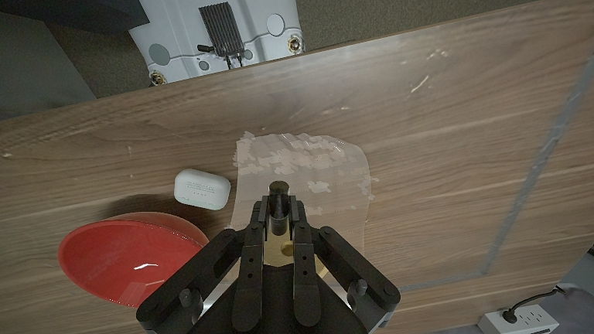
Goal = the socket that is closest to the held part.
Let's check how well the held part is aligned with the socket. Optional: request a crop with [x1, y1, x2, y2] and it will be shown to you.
[220, 170, 340, 290]
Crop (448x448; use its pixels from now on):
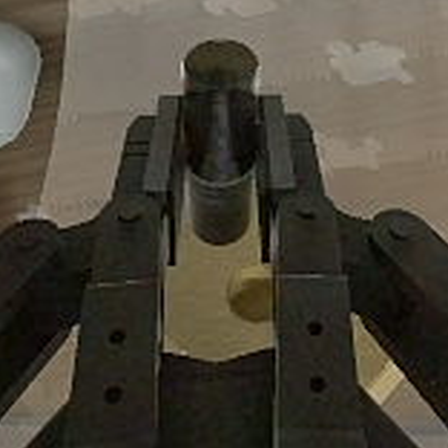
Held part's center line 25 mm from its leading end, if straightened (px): x=222, y=152
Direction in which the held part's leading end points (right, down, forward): [-0.06, 0.80, 0.59]
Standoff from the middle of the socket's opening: 31.8 mm
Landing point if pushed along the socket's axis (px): x=217, y=293
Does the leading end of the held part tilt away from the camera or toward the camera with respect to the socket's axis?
Away
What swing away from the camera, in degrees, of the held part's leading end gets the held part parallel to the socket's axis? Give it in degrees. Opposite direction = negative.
-9
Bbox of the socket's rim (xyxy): [225, 266, 289, 322]
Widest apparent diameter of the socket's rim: 64 px
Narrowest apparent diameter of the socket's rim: 56 px
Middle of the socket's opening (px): x=257, y=293
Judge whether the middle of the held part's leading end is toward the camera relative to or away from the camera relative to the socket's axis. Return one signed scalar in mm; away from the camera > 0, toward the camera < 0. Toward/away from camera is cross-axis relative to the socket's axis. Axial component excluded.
-0.5
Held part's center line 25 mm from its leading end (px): x=220, y=163
